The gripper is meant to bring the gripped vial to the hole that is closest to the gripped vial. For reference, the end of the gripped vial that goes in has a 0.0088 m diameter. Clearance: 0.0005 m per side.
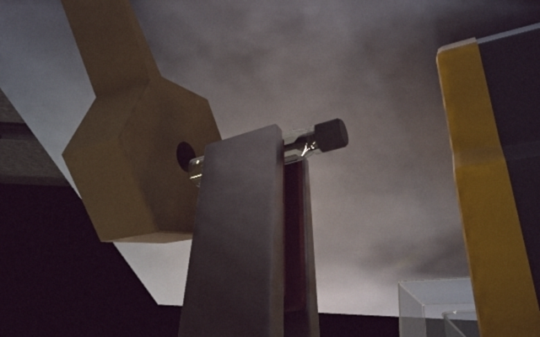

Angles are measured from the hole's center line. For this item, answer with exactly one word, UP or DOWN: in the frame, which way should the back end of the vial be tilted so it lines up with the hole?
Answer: DOWN

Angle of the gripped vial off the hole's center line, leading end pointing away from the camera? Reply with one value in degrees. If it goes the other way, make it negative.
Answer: -2

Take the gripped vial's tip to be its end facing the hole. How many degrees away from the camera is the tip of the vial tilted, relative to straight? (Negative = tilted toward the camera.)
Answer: -2°

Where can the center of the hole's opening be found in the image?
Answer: (186, 157)

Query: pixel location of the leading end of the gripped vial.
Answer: (195, 173)

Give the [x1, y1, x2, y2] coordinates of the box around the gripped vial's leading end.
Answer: [186, 159, 203, 187]

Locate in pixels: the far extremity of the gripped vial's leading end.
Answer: (202, 171)

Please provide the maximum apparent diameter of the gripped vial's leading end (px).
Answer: 29 px

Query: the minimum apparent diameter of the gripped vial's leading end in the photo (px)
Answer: 16 px

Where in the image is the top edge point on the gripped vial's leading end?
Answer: (191, 159)

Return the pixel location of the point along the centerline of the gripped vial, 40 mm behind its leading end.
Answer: (317, 139)

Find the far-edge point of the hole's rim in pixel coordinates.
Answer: (195, 155)

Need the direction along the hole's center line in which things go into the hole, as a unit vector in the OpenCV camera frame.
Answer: [-0.88, 0.19, 0.44]

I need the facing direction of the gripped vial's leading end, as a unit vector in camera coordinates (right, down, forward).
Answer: [-0.88, 0.23, 0.41]

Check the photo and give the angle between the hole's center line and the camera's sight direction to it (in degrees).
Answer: 54°

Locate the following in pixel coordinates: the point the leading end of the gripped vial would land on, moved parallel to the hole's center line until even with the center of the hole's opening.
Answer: (189, 174)

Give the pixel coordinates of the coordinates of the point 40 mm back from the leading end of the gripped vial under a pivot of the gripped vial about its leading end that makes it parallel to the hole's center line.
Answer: (317, 145)
